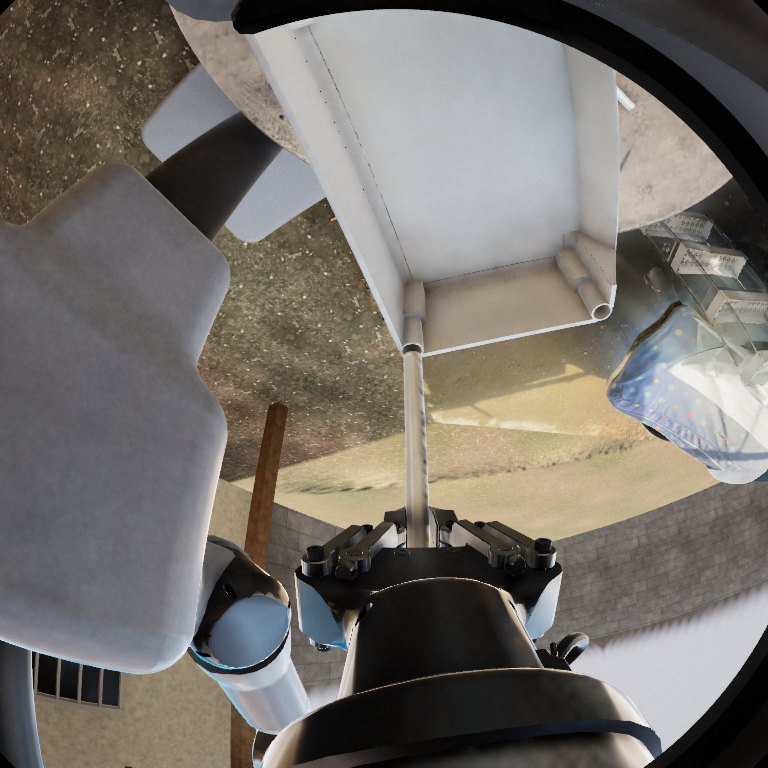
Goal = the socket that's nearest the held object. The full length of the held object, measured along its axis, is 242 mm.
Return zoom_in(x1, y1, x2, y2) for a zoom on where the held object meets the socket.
zoom_in(360, 310, 470, 420)
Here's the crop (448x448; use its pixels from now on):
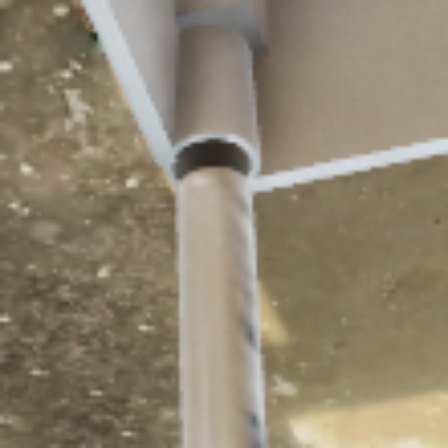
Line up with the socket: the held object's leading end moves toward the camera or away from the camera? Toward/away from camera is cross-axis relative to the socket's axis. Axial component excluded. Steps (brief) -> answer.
Leading end at (214, 189), socket at (212, 166)
Gap along the axis ≈ 2.6 mm
Pushed straight in, it lands at (213, 179)
Its miss has a component of 13.4 px away from the camera
Scale that way ≈ 3.51 px/mm
Offset = 13.4 / 3.51 = 3.8 mm
=> Toward
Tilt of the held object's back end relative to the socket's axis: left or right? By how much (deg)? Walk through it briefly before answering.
Leading end at (214, 189)
50 mm back along its center line: (223, 420)
If it were straight, that would be at (226, 410)
The difference has a component of 3.7 px left
At about 5.84 px/mm, that's 3.7 / 5.84 = 0.6 mm
Its back end leans asin(0.6 / 50) = 1° that way, so its leading end points right
=> Left, 1 degree
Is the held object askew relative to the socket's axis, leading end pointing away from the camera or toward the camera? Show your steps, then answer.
Leading end at (214, 189)
50 mm back along its center line: (223, 420)
If it were straight, that would be at (226, 410)
The difference has a component of 10.1 px away from the camera
At about 3.15 px/mm, that's 10.1 / 3.15 = 3.2 mm
Its back end leans asin(3.2 / 50) = 4° that way, so its leading end points toward the camera
=> Toward
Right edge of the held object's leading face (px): (251, 187)
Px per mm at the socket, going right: 5.3
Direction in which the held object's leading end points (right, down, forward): [0.01, -0.83, 0.55]
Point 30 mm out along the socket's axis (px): (219, 291)
